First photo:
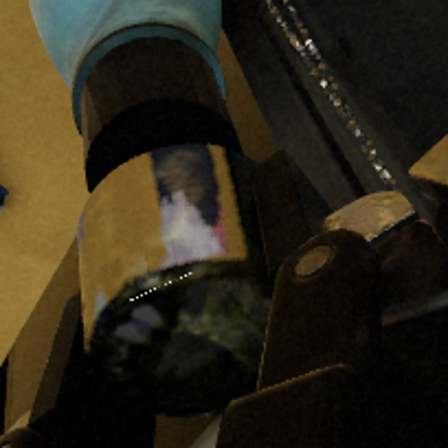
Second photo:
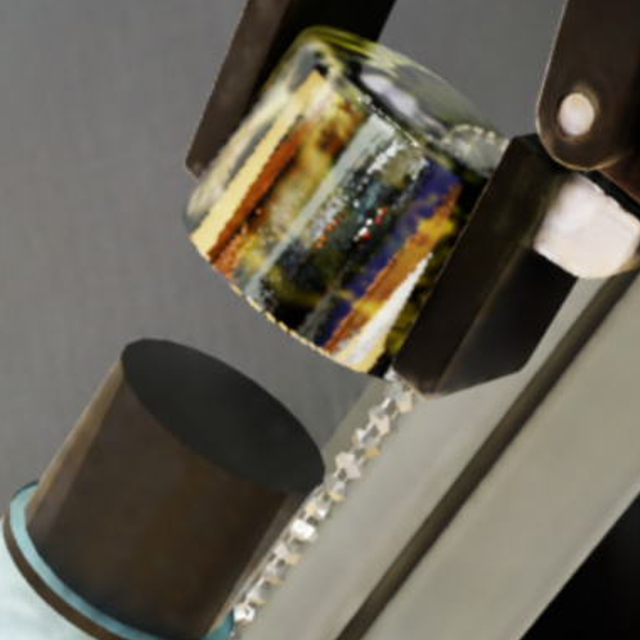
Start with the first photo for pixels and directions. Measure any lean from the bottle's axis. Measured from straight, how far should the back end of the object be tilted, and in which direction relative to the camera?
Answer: 3°, toward the camera

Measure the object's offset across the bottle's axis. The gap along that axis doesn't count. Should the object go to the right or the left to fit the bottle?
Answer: It should go to the left.

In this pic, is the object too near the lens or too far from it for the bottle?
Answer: Too near
